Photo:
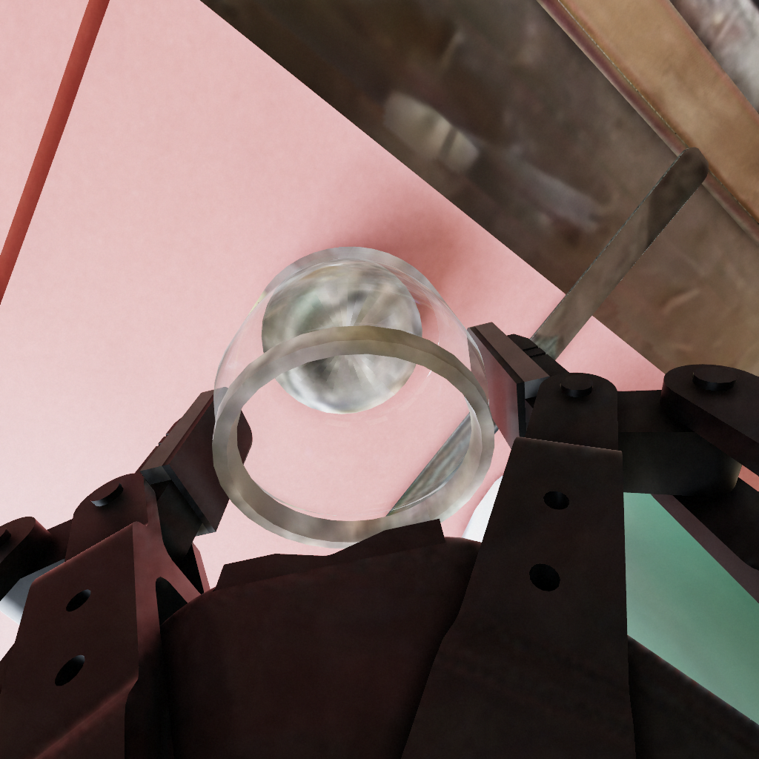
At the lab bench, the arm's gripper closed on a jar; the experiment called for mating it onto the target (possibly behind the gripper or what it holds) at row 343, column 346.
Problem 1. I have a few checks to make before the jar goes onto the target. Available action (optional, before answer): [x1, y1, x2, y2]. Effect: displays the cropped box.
[170, 220, 450, 500]
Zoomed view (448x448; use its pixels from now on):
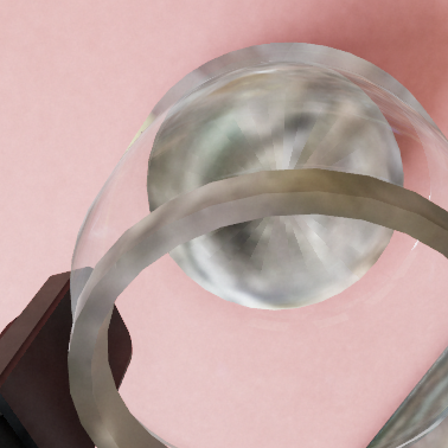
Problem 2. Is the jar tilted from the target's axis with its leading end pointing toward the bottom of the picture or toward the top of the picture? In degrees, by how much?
up, 13°
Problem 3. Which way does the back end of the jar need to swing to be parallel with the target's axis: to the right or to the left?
right
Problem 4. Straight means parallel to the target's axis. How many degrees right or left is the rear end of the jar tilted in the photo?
3° left.
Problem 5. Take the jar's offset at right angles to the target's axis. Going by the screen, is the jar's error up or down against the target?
The error is up on the screen.
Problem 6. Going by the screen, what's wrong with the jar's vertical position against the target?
It's high
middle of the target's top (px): (282, 196)
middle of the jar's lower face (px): (292, 203)
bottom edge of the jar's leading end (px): (294, 319)
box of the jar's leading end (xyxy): [140, 50, 436, 318]
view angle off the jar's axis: 26°
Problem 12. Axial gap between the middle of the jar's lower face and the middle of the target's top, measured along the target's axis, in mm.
Can't tell exactly when looking along the axis: probably 4 to 20 mm. A side view would settle it.
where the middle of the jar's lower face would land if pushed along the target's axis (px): (288, 193)
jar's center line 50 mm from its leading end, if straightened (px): (316, 272)
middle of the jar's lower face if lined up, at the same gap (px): (285, 207)
